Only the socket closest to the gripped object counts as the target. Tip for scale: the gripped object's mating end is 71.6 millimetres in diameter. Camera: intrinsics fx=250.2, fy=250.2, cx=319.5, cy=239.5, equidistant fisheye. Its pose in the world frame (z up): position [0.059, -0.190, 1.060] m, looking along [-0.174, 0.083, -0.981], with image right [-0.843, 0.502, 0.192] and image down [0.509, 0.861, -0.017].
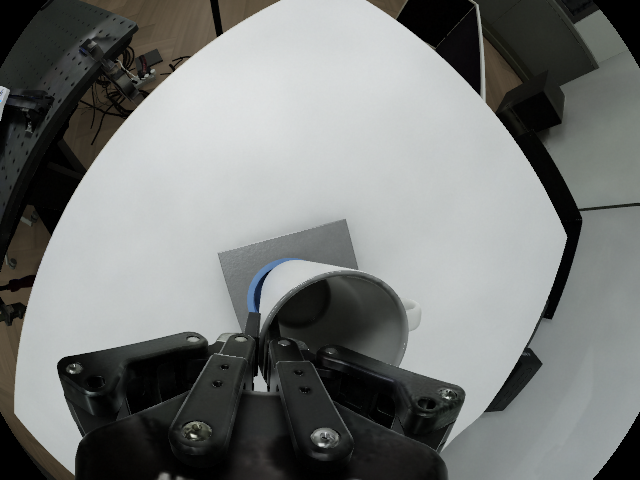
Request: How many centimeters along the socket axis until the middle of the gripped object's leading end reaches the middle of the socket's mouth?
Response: Can't tell exactly when looking along the axis: probably 0.00 to 1.20 cm. A side view would settle it.
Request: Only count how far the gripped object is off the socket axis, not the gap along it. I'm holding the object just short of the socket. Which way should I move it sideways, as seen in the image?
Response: Left.
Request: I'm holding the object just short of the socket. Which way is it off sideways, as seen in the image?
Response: Right.
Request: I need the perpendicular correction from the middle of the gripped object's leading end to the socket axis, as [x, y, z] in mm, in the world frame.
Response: [8.6, 3.8, 0.0]
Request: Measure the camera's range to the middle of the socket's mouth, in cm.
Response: 25.5 cm
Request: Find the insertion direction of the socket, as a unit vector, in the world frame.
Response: [0.00, 0.00, -1.00]
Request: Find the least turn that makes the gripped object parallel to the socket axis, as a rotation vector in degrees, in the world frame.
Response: [4, 2, 0]
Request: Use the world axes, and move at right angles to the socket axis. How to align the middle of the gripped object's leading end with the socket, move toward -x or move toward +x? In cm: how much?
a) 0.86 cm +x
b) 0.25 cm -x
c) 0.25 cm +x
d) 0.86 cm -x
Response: a
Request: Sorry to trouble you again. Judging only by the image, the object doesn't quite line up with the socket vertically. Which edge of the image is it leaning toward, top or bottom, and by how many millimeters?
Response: Top, 7.7 mm
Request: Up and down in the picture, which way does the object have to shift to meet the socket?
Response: Down
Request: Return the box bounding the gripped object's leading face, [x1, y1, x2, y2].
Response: [261, 259, 330, 327]
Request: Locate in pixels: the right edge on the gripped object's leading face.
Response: [330, 292]
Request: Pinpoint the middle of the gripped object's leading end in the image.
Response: [296, 294]
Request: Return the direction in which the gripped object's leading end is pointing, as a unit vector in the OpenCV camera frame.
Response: [-0.26, -0.02, 0.96]
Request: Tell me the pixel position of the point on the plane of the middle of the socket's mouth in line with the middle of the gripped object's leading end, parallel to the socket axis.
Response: [296, 293]
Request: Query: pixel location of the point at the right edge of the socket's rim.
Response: [327, 300]
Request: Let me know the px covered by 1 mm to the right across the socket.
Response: 1.0
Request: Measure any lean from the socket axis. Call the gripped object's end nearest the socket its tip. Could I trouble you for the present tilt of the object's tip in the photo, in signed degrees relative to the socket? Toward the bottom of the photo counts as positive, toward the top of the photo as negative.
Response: -2.2°
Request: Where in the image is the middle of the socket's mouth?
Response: [290, 301]
